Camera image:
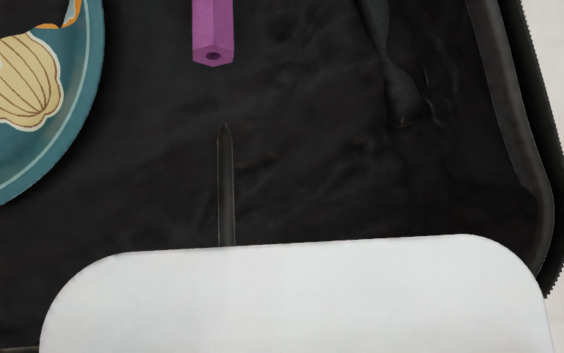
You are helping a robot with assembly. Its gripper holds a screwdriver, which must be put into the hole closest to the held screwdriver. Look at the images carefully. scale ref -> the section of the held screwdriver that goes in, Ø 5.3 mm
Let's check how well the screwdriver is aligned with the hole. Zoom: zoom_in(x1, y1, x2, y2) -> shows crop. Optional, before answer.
zoom_in(130, 0, 360, 230)
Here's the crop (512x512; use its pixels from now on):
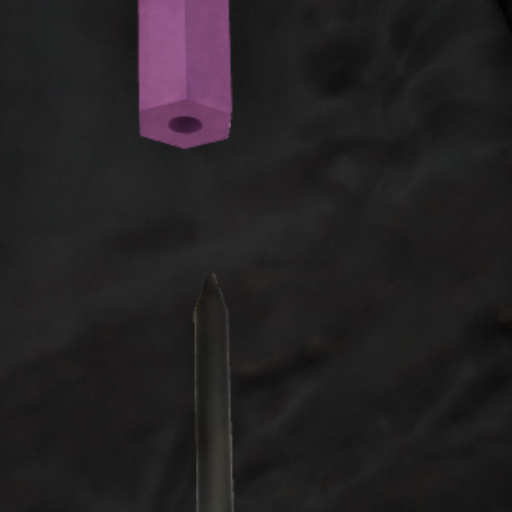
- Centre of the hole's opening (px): [185, 125]
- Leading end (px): [210, 275]
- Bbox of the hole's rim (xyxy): [167, 116, 202, 133]
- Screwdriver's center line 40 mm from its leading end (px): [215, 507]
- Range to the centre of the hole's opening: 19.6 cm
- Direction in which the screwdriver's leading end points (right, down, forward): [-0.07, -0.91, 0.42]
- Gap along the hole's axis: 32 mm
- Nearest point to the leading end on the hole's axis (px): [188, 295]
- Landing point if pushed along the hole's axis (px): [206, 96]

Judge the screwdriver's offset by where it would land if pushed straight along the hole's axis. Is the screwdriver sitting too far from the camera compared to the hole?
No

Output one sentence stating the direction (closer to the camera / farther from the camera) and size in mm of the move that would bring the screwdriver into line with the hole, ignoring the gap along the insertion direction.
Move it 10 mm farther from the camera.

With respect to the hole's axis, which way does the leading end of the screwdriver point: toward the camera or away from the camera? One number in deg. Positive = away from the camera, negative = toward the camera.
11
